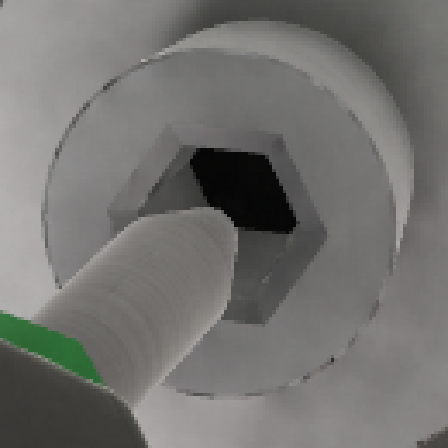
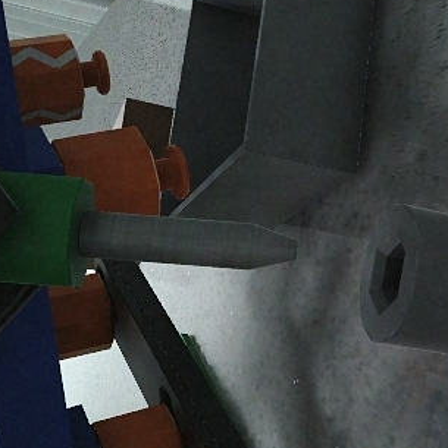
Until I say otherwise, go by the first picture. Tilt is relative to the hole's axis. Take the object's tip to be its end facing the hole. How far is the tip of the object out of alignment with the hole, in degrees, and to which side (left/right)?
14 degrees, right

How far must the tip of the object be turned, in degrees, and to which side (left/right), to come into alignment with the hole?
14 degrees, left

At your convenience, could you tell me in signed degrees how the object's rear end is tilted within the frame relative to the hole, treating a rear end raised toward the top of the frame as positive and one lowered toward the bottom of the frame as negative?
-13°

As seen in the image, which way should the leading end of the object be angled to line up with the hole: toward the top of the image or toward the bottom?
bottom

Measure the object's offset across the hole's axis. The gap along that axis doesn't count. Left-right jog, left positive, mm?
1 mm

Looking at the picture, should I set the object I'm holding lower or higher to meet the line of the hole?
lower
